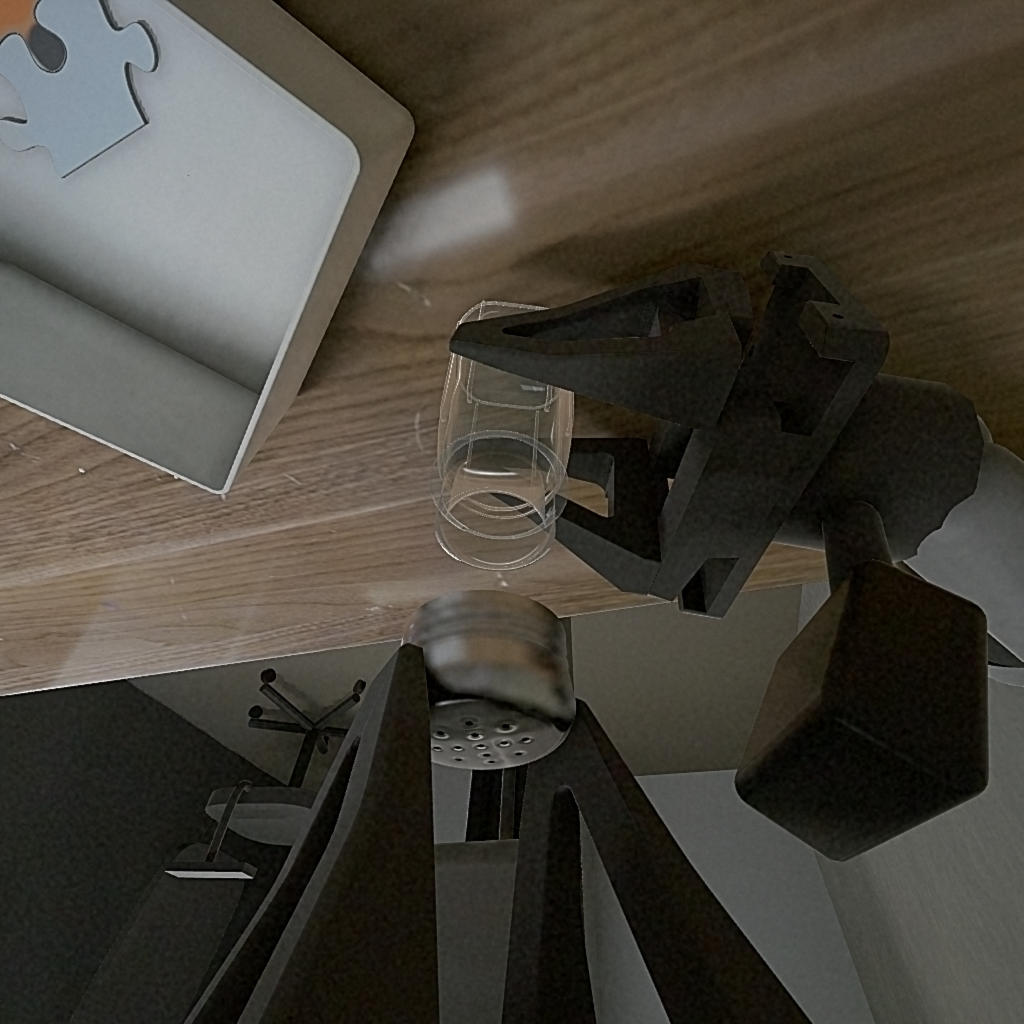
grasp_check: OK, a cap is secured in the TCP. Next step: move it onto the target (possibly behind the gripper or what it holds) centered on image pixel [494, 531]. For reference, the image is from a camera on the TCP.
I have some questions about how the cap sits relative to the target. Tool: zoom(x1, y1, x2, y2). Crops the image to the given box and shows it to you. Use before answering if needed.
zoom(270, 430, 650, 810)
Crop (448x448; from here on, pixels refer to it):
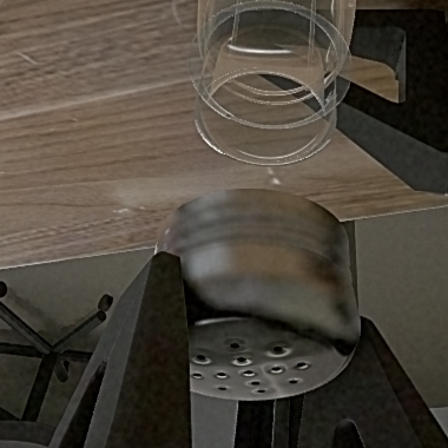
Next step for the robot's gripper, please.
Tilt the cap's rear end 3° to the left, pivoting on its leading end. Move the cap 2 mm toward the viewer. Then push it straight on.
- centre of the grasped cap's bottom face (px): (253, 248)
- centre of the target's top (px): (264, 119)
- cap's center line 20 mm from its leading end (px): (249, 363)
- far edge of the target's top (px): (260, 166)
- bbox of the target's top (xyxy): [193, 64, 336, 166]
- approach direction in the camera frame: [0.05, -0.67, 0.74]
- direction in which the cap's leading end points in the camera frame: [-0.01, -0.67, 0.74]
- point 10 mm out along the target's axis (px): (261, 155)
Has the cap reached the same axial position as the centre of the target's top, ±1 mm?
no
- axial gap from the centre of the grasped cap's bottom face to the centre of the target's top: 30 mm
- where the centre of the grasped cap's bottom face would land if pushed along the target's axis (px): (265, 125)
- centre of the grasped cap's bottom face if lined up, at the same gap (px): (252, 242)
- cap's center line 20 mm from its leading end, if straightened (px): (241, 362)
